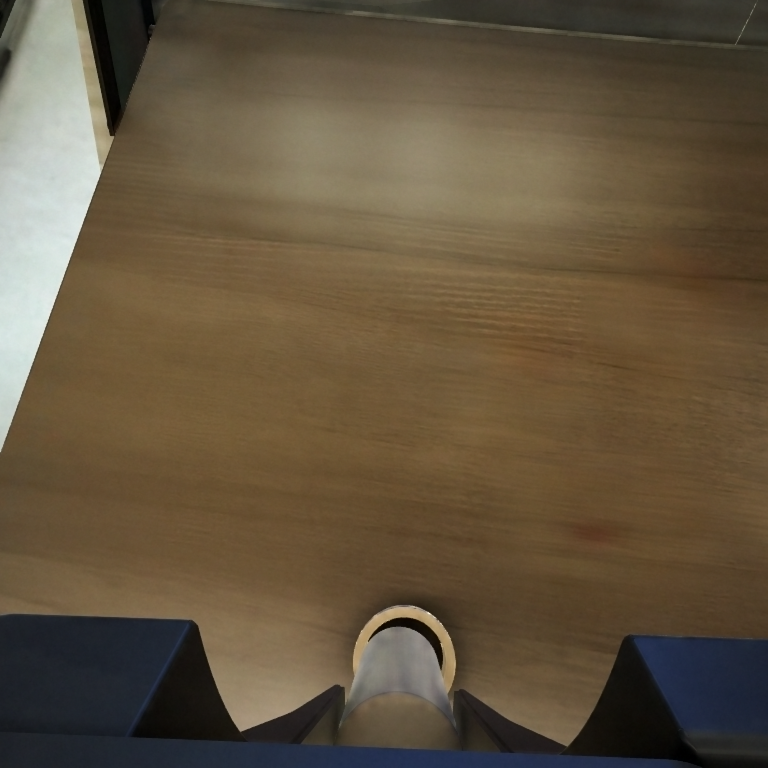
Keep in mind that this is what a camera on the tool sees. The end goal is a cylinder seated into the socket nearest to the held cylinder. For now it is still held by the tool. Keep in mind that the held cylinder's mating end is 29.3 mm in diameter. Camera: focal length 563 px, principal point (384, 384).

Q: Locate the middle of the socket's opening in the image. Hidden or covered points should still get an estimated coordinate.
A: (404, 661)
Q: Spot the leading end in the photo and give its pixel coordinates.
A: (398, 668)
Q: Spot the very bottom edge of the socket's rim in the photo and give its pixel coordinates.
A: (404, 708)
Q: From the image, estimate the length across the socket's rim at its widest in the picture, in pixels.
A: 91 px
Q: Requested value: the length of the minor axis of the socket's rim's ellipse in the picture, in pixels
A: 82 px
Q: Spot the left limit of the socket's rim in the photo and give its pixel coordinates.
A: (362, 661)
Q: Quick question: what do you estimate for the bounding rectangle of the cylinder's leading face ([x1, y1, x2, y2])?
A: [359, 626, 438, 712]
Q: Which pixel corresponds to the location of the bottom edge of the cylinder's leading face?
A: (399, 713)
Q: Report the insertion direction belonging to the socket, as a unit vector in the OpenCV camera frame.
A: [0.03, 0.32, 0.95]
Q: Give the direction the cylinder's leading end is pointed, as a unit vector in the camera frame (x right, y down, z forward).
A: [0.03, 0.25, 0.97]
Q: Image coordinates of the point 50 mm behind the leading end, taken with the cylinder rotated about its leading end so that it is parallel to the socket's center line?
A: (398, 697)
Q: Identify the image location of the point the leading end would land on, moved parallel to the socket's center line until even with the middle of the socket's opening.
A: (398, 662)
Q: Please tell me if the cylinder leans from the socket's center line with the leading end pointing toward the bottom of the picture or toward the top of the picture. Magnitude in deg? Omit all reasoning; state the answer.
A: Up, 4.2°
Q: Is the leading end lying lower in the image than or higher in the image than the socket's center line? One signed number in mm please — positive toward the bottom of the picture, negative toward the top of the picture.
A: 0.4
